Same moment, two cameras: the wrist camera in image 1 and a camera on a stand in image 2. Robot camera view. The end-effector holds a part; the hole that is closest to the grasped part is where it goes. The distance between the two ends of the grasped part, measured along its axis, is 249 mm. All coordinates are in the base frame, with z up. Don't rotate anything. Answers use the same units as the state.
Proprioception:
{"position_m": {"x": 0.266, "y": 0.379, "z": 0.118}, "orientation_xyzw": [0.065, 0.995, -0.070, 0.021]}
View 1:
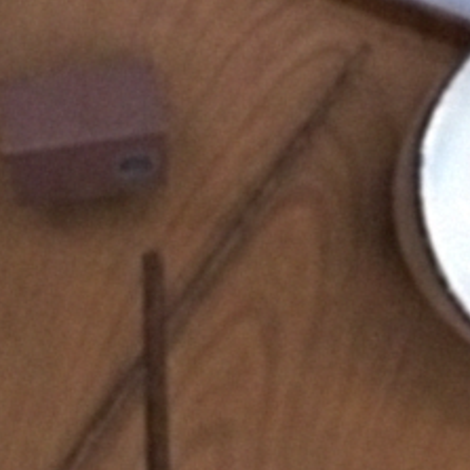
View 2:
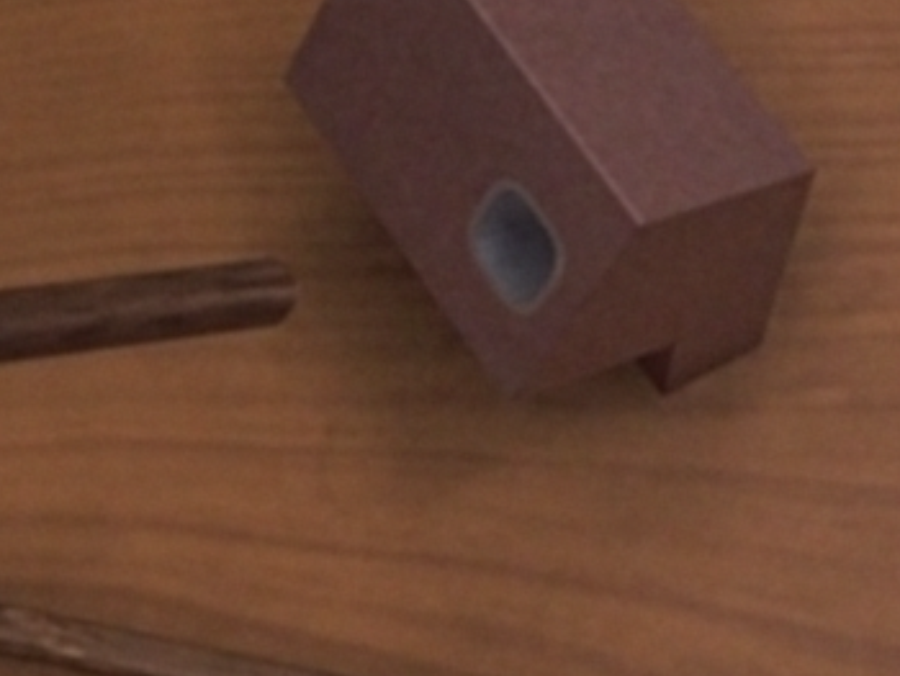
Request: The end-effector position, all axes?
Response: {"x": 0.266, "y": 0.379, "z": 0.118}
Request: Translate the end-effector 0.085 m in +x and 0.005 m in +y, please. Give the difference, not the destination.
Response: {"x": 0.085, "y": 0.005, "z": 0.000}
